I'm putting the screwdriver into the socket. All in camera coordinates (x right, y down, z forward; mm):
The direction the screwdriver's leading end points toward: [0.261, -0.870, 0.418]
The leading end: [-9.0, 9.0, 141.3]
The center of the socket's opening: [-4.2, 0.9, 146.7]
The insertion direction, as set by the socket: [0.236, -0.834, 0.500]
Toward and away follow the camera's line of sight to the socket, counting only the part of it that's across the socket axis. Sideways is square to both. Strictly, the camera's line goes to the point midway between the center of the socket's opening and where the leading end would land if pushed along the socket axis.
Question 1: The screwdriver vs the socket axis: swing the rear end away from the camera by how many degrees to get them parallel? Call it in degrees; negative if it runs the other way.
-5
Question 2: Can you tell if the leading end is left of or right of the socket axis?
left
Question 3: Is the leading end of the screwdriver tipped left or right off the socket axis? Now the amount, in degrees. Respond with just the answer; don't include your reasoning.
1° right
